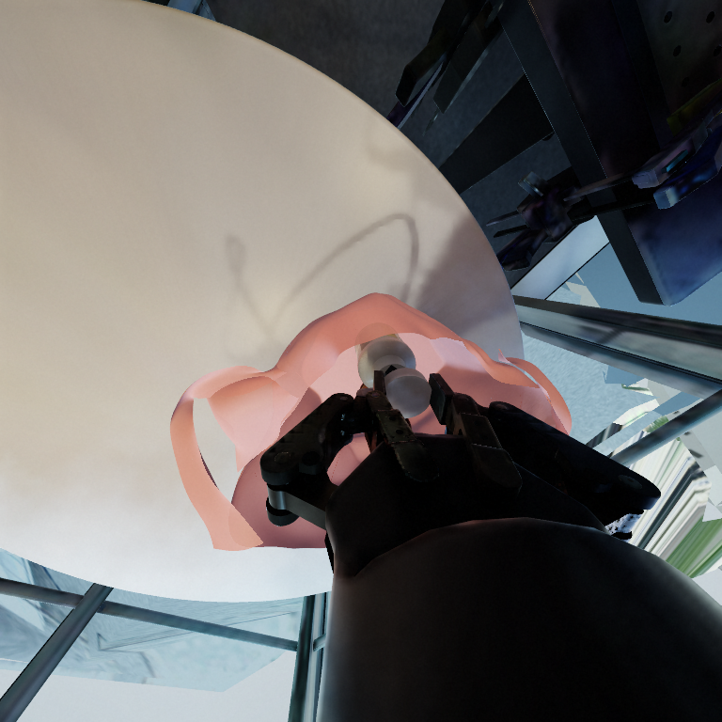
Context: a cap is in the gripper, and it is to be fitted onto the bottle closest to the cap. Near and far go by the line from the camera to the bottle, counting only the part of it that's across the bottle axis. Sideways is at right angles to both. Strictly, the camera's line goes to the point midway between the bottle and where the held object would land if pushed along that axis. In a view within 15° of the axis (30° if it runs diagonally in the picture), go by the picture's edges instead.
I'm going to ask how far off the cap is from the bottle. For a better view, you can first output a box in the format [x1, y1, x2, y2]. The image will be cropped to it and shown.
[360, 360, 460, 460]
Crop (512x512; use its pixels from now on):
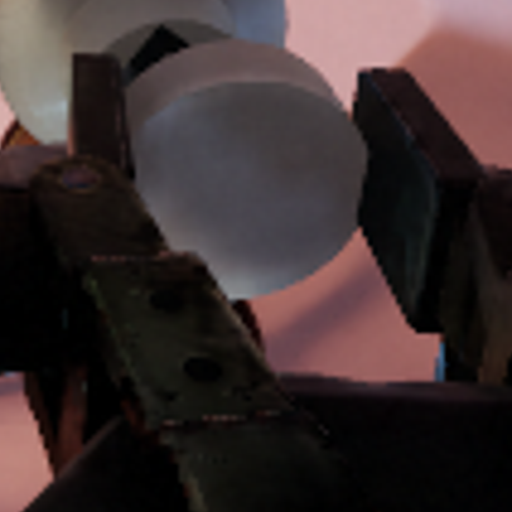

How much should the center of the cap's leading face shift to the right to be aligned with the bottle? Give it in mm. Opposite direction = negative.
-4.7

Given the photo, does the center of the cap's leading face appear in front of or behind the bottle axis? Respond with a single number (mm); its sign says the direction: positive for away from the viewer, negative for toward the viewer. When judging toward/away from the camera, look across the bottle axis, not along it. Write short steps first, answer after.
Leading end at (222, 151), bottle at (168, 105)
Gap along the axis ≈ 9.3 mm
Pushed straight on, it lands at (207, 121)
Its miss has a component of 30.1 px away from the viewer
Scale that way ≈ 5.23 px/mm
Offset = 30.1 / 5.23 = 5.8 mm
Final answer: 5.8

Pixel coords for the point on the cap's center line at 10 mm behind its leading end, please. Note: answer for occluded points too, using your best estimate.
(236, 188)

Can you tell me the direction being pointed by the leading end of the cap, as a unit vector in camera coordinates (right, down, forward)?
[-0.03, -0.42, 0.91]
